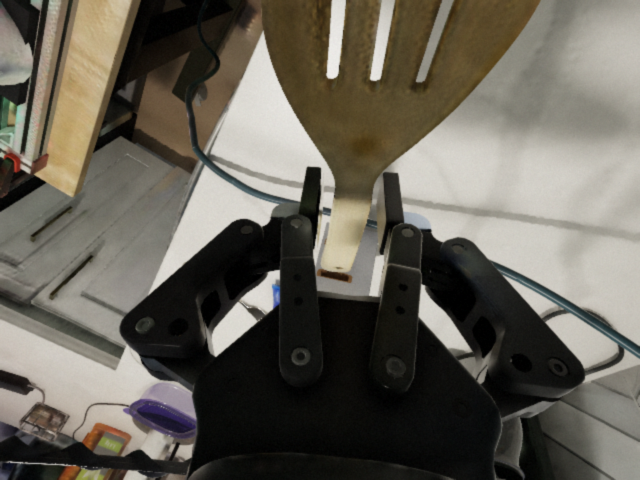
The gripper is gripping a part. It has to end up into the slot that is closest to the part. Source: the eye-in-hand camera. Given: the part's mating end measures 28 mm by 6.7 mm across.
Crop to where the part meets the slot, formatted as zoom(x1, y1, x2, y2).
zoom(290, 190, 400, 300)
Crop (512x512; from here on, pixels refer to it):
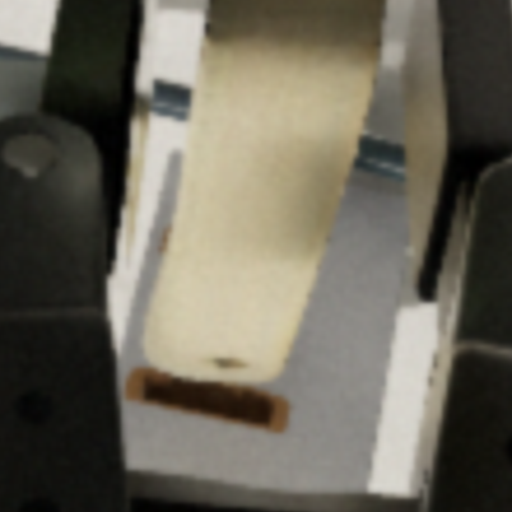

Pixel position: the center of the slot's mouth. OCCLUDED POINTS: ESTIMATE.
[207, 397]

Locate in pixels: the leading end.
[212, 368]

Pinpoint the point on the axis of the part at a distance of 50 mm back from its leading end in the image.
[224, 302]

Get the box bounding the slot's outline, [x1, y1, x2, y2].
[141, 373, 273, 425]

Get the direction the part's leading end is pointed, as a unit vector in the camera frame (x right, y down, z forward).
[0.00, 0.31, 0.95]

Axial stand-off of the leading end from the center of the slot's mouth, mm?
Unclear at this size: about 7 to 42 mm. A closer look would settle it.

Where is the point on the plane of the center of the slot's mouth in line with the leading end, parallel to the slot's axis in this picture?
[208, 394]

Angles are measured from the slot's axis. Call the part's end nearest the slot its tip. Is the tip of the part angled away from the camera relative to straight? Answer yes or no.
yes

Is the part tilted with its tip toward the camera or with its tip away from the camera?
It's tilted 11° with its tip away from the camera.

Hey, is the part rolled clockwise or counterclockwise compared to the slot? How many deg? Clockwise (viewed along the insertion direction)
Counterclockwise, 7°

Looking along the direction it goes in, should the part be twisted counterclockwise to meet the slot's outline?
No.

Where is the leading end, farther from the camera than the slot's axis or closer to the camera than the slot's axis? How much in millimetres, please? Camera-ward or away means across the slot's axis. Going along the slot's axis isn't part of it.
Farther, 0.7 mm

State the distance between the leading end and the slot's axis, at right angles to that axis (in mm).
0.7 mm
